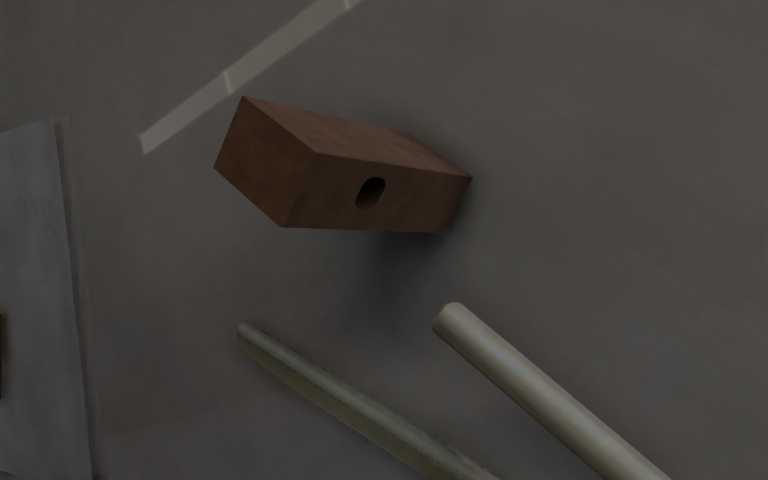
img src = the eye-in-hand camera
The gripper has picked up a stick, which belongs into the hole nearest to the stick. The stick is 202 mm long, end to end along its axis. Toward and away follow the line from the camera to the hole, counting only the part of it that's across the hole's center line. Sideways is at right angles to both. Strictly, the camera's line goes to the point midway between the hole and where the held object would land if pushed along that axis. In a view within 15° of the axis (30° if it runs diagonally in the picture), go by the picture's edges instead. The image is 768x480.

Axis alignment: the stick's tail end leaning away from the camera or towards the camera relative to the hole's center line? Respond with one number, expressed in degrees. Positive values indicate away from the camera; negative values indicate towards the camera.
-1

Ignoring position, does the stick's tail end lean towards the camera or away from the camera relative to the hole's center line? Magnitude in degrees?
1° towards
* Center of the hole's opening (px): (370, 193)
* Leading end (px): (443, 314)
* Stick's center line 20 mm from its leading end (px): (530, 386)
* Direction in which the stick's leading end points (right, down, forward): [-0.66, -0.53, 0.53]
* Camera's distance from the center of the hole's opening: 14.3 cm

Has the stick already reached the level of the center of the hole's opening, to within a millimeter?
No
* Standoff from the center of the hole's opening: 29.1 mm
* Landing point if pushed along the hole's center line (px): (340, 228)
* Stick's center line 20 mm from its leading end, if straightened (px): (530, 386)
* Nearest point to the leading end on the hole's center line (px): (477, 274)
